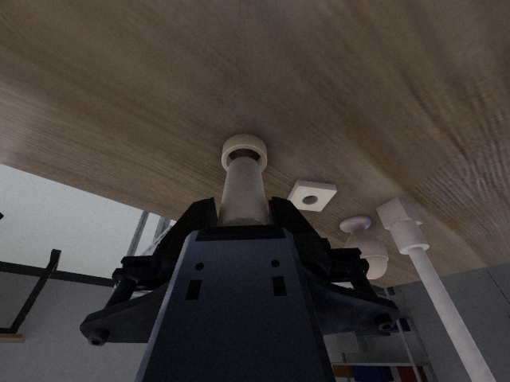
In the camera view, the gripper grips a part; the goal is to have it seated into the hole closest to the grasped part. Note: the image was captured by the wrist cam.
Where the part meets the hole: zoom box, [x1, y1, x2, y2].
[170, 90, 370, 290]
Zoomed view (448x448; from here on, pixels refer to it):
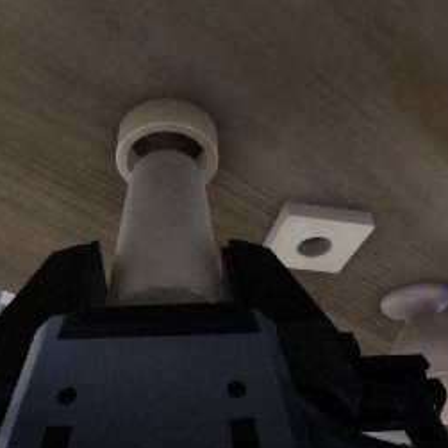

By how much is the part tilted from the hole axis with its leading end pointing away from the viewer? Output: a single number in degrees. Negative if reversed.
24

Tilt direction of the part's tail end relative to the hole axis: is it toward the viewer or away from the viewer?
Toward

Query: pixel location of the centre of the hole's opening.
x=167, y=163

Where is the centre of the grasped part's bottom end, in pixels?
x=167, y=184

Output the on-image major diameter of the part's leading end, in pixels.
74 px

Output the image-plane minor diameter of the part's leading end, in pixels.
69 px

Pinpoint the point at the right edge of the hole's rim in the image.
x=208, y=165

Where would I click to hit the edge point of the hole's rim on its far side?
x=166, y=191

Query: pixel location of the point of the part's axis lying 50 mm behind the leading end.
x=166, y=248

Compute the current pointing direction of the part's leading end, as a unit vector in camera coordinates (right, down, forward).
[-0.04, -0.46, 0.89]

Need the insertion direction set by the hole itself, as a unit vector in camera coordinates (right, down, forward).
[-0.01, -0.78, 0.62]

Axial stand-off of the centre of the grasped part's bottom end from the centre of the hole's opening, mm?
9.0 mm

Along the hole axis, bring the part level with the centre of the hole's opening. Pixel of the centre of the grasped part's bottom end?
x=167, y=168
